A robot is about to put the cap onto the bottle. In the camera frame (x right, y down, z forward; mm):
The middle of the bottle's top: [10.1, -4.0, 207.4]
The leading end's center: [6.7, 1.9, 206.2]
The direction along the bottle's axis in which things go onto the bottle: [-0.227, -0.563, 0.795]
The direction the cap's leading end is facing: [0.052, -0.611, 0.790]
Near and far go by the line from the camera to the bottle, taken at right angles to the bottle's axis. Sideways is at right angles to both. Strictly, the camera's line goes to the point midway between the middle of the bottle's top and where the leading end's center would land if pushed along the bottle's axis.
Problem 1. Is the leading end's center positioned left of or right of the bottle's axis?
left
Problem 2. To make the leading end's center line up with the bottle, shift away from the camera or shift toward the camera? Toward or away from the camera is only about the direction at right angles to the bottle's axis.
toward
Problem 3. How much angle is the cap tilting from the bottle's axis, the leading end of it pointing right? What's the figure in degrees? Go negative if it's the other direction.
15.9
